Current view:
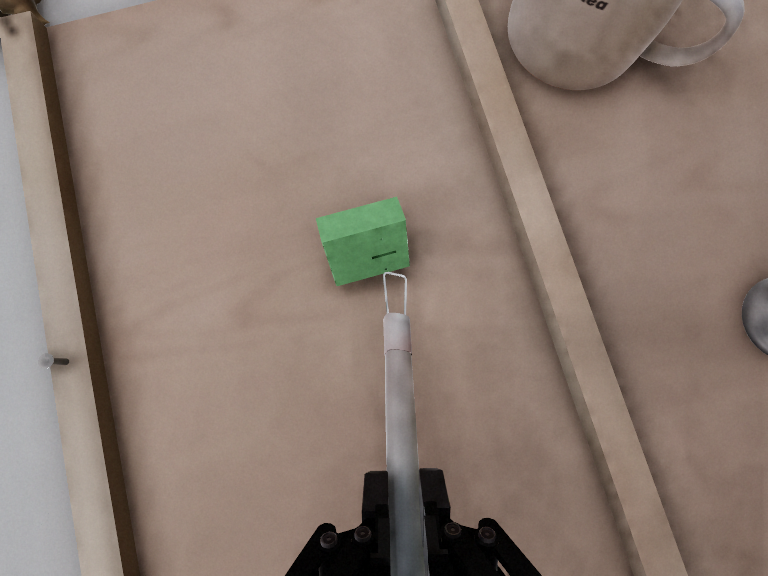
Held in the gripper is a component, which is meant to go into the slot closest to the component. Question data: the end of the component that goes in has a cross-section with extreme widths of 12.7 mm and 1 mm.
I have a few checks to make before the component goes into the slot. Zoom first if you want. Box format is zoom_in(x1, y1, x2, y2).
zoom_in(320, 210, 470, 360)
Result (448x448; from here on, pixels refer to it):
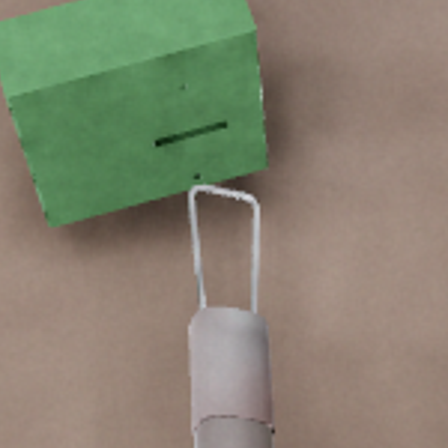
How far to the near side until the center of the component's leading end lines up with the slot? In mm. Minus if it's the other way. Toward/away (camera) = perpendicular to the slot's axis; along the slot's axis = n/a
-1.8
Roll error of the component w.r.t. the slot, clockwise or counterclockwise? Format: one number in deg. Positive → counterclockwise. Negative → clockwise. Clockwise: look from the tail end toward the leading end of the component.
-24
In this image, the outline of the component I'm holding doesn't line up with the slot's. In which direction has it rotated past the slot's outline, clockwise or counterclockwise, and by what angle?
Clockwise, 24°.
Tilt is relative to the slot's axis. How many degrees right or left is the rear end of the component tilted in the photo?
12° left.
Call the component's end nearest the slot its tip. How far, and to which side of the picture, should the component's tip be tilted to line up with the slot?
12° to the left
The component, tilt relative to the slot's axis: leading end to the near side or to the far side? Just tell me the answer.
Far side
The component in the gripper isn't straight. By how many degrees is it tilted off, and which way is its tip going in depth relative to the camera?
9°, tip away from the camera
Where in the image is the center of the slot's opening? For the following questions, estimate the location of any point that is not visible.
(190, 134)
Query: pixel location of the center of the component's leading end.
(223, 189)
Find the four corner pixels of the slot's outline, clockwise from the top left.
(151, 141), (227, 120), (228, 127), (153, 148)
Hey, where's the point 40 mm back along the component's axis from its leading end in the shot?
(231, 387)
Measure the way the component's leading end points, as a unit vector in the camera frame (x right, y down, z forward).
[-0.02, -0.77, 0.64]
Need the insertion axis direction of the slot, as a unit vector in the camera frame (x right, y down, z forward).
[-0.26, -0.80, 0.54]
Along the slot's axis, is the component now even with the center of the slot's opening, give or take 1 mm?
No
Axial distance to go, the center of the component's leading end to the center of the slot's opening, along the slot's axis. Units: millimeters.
14.4 mm
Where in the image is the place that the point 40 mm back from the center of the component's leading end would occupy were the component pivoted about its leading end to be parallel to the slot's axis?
(293, 394)
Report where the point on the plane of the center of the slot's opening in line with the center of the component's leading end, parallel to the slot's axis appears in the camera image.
(201, 124)
